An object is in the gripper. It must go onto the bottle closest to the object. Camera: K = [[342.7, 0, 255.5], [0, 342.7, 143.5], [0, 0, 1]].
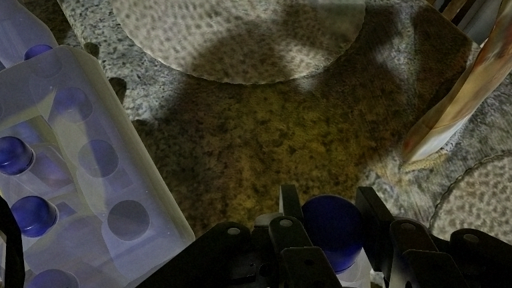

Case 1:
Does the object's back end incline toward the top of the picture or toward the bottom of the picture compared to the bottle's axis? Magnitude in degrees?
Up, 13.1°
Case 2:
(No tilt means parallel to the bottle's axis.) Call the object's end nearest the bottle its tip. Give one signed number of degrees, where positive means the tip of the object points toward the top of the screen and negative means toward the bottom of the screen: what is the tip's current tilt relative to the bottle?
-13.1
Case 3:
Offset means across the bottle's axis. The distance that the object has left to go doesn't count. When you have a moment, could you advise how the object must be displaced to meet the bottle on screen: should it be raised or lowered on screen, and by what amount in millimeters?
Lowered, 3.5 mm
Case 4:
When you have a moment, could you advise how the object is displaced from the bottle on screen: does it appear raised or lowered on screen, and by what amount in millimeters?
Raised, 3.5 mm
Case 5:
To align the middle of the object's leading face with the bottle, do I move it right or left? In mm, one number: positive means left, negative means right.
-11.5
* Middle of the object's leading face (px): (325, 242)
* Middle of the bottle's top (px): (347, 253)
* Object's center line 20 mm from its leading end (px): (332, 221)
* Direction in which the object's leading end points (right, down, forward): [0.01, 0.67, 0.75]
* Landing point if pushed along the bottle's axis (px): (322, 245)
